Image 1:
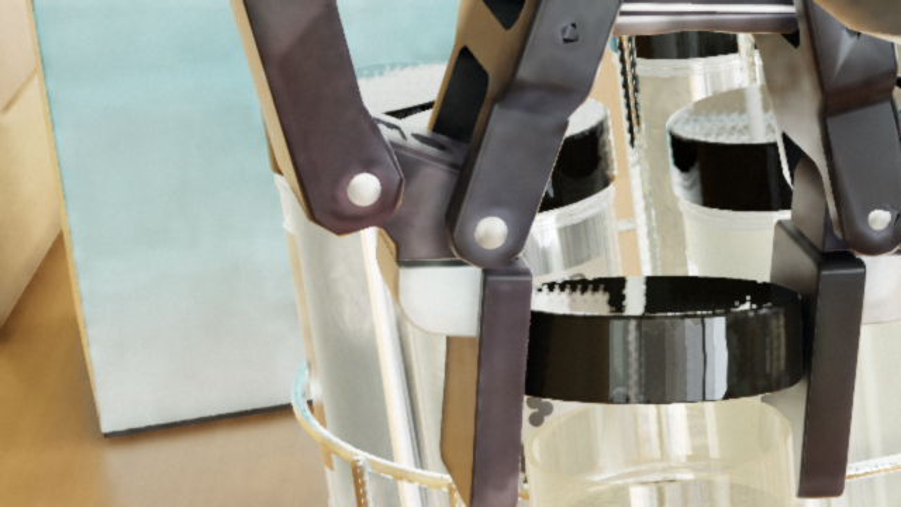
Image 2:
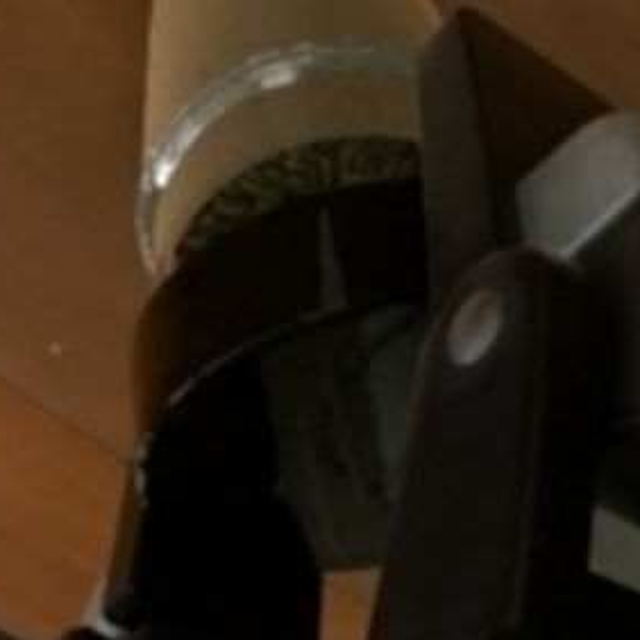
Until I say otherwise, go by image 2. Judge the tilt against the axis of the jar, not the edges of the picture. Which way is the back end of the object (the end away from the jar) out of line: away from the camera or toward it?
Away from the camera
